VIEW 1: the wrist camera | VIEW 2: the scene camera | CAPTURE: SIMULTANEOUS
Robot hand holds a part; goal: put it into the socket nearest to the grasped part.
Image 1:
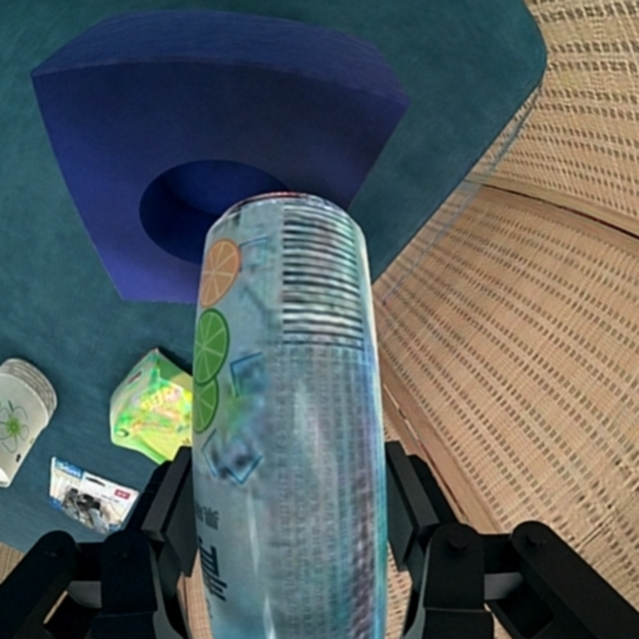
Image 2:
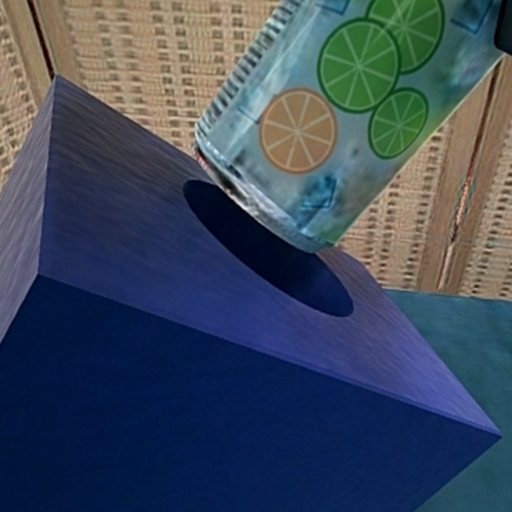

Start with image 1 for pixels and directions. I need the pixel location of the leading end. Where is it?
(285, 237)
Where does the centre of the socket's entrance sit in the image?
(219, 224)
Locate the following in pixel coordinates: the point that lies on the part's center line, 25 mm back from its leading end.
(285, 302)
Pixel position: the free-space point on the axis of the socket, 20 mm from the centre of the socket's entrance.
(212, 272)
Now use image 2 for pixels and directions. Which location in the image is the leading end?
(257, 201)
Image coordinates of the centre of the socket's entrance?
(274, 246)
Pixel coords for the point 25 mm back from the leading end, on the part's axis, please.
(308, 136)
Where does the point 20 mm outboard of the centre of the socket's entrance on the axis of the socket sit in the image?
(317, 189)
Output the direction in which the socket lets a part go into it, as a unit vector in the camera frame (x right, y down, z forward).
[-0.61, 0.71, 0.35]
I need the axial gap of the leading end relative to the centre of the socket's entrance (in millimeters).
3.0
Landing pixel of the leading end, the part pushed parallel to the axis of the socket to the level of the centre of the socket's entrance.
(252, 209)
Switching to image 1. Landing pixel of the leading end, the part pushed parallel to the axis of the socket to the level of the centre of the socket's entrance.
(285, 230)
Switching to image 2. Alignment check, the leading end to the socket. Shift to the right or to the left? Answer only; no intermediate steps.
right
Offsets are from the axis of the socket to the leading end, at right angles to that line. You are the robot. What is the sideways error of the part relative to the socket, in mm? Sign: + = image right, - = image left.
-11.9 mm
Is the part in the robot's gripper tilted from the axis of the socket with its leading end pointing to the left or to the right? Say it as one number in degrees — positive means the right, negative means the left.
-3
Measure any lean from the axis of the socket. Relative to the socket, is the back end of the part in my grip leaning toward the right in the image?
Yes
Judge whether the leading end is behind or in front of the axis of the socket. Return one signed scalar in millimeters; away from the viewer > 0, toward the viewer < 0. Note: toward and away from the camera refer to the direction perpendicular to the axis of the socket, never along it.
+20.7
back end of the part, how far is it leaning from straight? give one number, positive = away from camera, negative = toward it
+2°
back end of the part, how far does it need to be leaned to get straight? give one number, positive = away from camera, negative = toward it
-2°
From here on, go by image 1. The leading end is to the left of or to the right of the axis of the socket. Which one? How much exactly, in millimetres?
23.8 mm right
